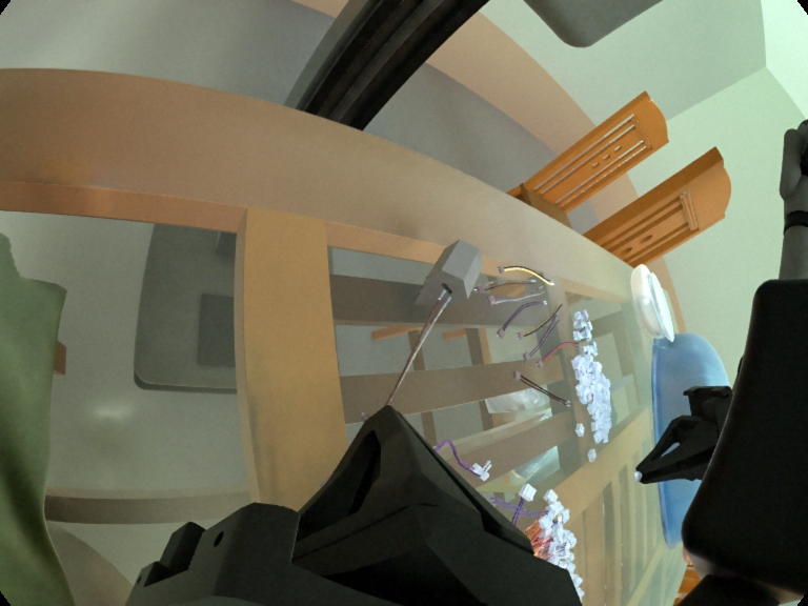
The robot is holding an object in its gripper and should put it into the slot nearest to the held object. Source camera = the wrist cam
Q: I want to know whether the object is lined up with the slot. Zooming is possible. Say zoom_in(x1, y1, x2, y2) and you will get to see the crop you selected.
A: zoom_in(390, 250, 500, 360)
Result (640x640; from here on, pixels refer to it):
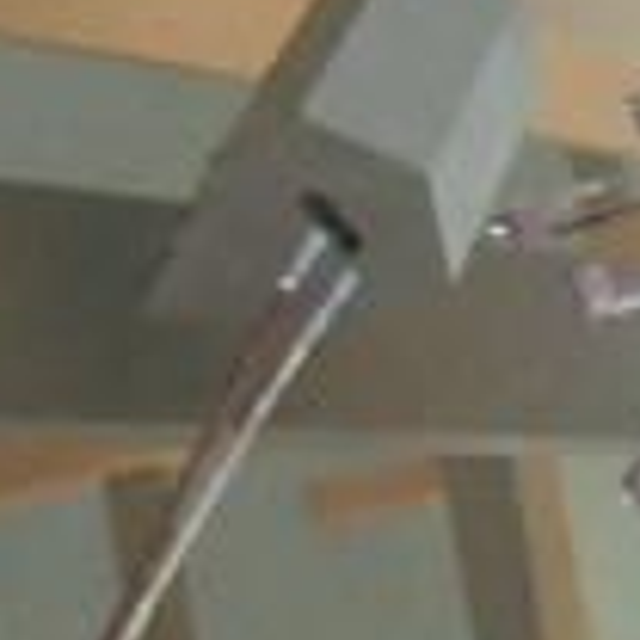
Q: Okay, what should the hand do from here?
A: Tilt the object's rear end 7° nearer to the camera, pivoting on its leading end. Move the object 2 mm to the left. Then push it straight in.
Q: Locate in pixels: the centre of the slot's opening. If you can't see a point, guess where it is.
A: (330, 222)
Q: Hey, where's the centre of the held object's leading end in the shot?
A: (334, 251)
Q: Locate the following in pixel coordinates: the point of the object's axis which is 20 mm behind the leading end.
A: (241, 417)
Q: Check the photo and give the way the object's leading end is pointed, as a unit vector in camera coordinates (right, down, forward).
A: [0.46, -0.71, 0.54]
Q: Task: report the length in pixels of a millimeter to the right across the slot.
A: 11.1
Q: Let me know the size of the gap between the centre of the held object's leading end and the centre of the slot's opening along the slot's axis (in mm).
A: 3
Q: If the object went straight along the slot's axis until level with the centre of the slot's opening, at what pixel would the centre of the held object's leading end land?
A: (345, 232)
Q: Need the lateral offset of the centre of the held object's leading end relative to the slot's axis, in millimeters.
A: 2
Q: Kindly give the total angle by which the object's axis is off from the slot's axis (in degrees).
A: 7
